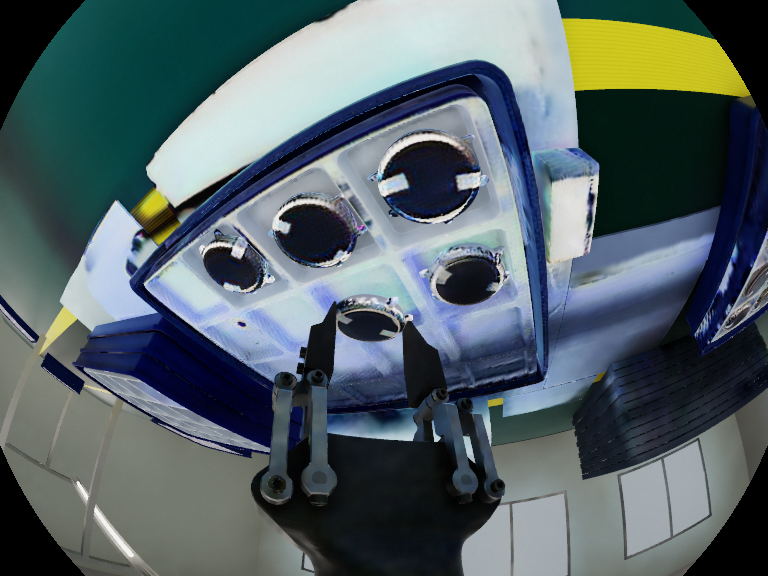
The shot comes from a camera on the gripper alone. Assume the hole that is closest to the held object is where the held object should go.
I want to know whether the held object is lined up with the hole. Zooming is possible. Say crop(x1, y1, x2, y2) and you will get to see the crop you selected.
crop(230, 190, 460, 420)
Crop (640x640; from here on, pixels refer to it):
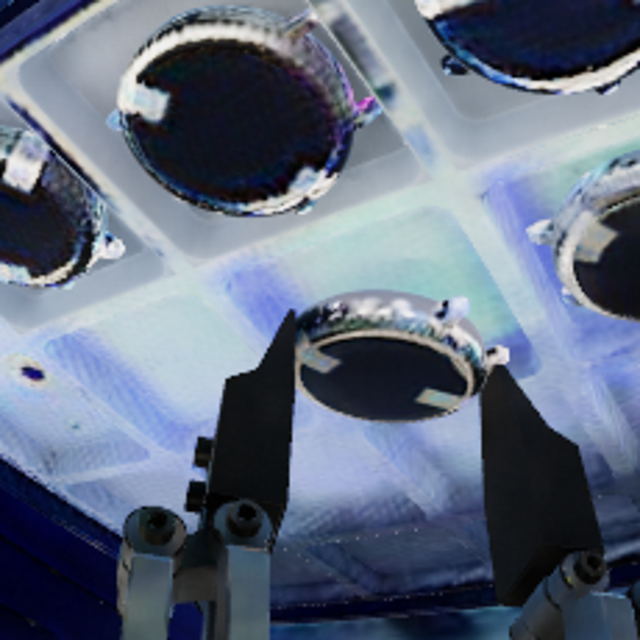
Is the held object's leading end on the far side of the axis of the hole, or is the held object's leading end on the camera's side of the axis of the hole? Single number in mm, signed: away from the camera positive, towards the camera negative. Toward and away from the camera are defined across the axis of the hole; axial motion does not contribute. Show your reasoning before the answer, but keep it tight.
Leading end at [387, 337], hole at [386, 329]
Gap along the axis ≈ 2.2 mm
Pushed straight in, it lands at [388, 330]
Its miss has a component of 0.1 px away from the camera
Scale that way ≈ 2.69 px/mm
Offset = 0.1 / 2.69 = 0.0 mm
Answer: 0.0
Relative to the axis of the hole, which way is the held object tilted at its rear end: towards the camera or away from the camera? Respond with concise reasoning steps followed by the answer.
Leading end at [387, 337]
10 mm back along its center line: [384, 375]
If it were straight, that would be at [383, 373]
The difference has a component of 2.2 px away from the camera
At about 2.59 px/mm, that's 2.2 / 2.59 = 0.8 mm
Its rear end leans asin(0.8 / 10) = 5° that way, so its leading end points towards the camera
Answer: Away
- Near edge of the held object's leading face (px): [393, 283]
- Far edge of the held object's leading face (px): [382, 382]
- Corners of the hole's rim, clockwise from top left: [207, 279], [445, 200], [551, 374], [345, 420]
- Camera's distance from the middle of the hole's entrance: 18.3 cm
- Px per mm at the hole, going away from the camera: 2.7
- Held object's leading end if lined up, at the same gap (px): [385, 337]
